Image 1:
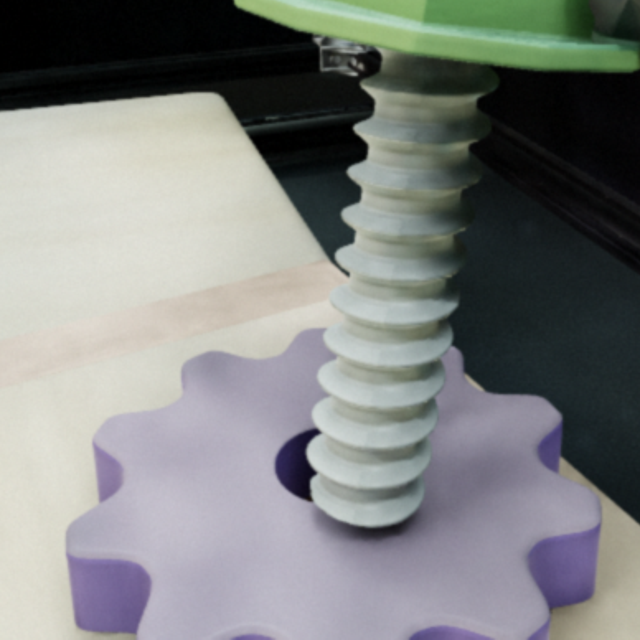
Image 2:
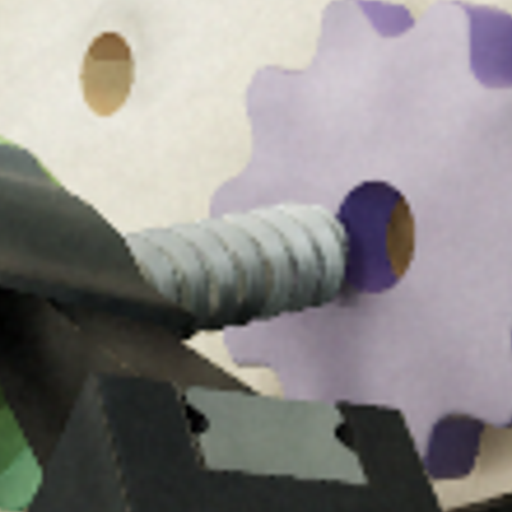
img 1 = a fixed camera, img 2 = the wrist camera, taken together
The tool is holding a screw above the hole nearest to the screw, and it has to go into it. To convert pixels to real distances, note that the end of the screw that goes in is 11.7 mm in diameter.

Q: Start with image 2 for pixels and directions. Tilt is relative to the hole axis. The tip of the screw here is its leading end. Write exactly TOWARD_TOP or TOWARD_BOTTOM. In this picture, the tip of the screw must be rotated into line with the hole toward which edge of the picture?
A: TOWARD_BOTTOM
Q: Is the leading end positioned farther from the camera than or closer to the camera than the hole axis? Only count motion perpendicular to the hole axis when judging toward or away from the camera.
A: Farther
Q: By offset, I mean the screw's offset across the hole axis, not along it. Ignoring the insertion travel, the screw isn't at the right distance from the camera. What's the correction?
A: Bring it closer to the camera.
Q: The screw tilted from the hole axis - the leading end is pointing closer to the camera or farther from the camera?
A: Farther
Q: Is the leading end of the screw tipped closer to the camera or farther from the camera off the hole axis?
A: Farther
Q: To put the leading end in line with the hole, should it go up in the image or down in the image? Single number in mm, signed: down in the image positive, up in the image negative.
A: -2.0
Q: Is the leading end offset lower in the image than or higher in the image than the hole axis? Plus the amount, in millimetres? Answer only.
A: Lower, 2.0 mm
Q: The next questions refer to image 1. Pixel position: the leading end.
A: [365, 497]
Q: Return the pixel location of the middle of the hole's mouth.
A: [333, 462]
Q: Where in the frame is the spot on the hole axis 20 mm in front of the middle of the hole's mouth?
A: [330, 288]
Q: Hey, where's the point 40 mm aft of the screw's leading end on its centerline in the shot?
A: [431, 92]
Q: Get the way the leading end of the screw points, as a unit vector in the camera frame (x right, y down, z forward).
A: [-0.13, 0.96, 0.23]
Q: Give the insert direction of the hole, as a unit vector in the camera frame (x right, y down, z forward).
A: [0.02, 0.95, 0.31]
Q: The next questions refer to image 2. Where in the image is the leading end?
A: [315, 253]
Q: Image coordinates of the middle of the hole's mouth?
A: [372, 236]
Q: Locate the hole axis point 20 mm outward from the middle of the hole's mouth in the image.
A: [235, 232]
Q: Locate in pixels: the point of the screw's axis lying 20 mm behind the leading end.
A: [185, 281]
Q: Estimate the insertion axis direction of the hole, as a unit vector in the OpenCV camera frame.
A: [0.76, 0.06, 0.65]
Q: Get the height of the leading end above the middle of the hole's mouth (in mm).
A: 1.3 mm
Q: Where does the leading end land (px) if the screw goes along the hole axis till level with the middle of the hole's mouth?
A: [323, 253]
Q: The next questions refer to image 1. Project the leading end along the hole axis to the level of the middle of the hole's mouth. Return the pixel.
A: [365, 508]
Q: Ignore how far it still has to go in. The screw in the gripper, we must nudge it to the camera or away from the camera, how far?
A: Away from the camera, 6.8 mm.
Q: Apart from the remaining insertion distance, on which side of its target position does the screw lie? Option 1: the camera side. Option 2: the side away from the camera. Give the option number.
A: 1
